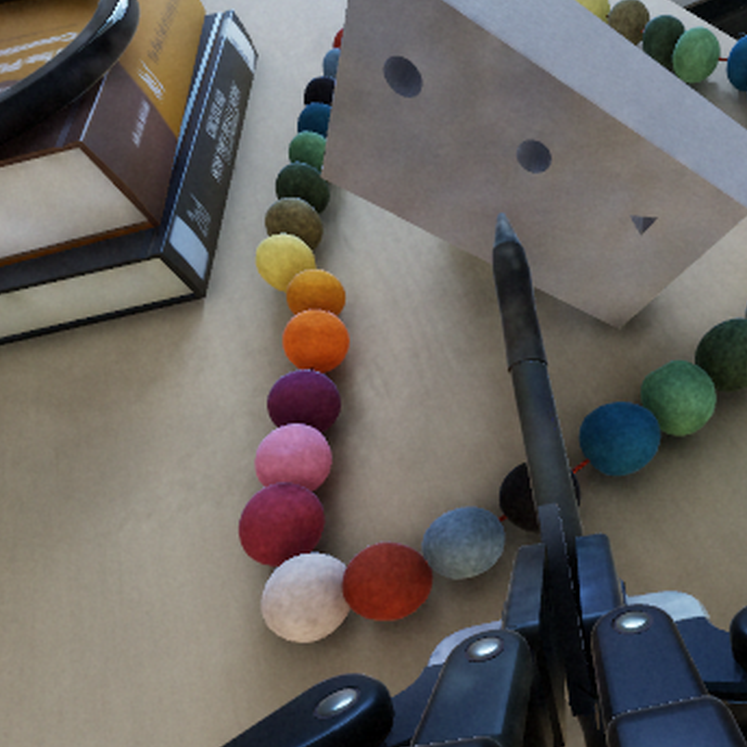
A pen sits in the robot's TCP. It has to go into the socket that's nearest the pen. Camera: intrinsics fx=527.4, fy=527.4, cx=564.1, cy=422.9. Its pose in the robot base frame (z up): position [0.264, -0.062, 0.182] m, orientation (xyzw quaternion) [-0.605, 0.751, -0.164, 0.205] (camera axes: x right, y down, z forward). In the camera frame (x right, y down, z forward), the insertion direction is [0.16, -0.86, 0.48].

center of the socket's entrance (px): (533, 157)
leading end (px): (501, 215)
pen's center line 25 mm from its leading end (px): (515, 287)
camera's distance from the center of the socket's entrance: 18.5 cm
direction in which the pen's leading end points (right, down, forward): [-0.19, -0.92, 0.34]
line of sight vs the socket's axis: 36°
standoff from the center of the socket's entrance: 27.6 mm
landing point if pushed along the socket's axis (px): (520, 155)
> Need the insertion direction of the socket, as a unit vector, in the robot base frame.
[0.94, -0.34, 0.00]
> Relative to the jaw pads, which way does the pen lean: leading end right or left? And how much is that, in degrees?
1° left
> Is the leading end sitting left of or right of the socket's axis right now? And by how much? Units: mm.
4.1 mm left
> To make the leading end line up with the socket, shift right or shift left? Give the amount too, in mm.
4.1 mm right
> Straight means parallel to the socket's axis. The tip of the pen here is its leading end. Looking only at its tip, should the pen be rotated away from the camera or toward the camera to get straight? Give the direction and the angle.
Away from the camera, 2°
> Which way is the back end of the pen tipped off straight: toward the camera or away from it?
The back end is tipped away from the camera.
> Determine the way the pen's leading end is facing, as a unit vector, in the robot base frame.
[0.98, -0.01, 0.19]
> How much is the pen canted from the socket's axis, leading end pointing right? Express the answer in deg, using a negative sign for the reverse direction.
-22
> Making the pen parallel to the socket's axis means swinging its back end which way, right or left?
left
